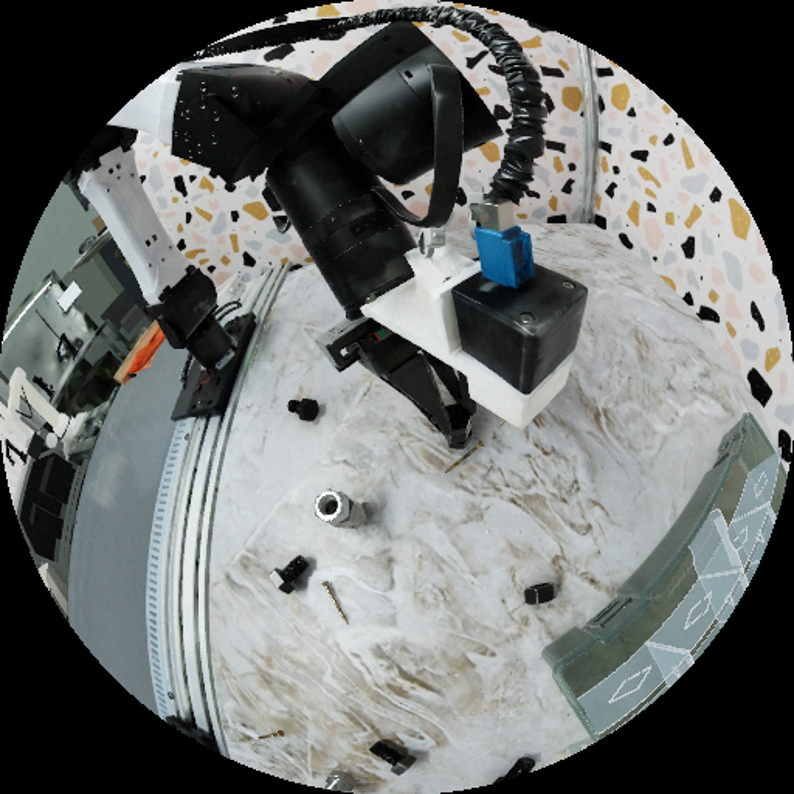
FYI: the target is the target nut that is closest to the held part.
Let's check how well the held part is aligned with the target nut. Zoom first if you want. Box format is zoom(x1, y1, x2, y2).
zoom(350, 350, 510, 510)
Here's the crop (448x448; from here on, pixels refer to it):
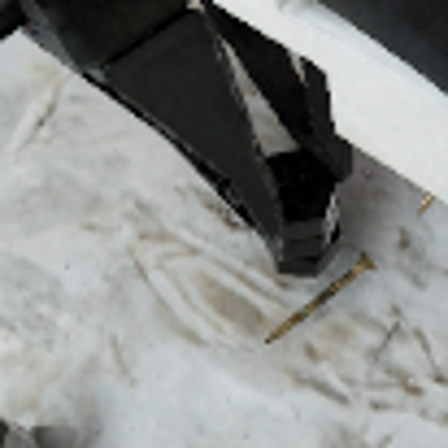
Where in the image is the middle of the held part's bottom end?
x=294, y=204
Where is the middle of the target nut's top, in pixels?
x=295, y=207
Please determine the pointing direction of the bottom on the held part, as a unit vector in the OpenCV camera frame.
[0.19, 0.51, 0.84]
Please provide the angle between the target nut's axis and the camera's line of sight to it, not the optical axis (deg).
29
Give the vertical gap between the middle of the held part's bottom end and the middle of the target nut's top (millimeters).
2.5
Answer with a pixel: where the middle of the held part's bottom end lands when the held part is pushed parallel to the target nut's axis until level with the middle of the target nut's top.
x=294, y=209
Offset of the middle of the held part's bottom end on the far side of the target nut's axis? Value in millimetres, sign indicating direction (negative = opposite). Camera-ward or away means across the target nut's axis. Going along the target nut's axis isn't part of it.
-0.6
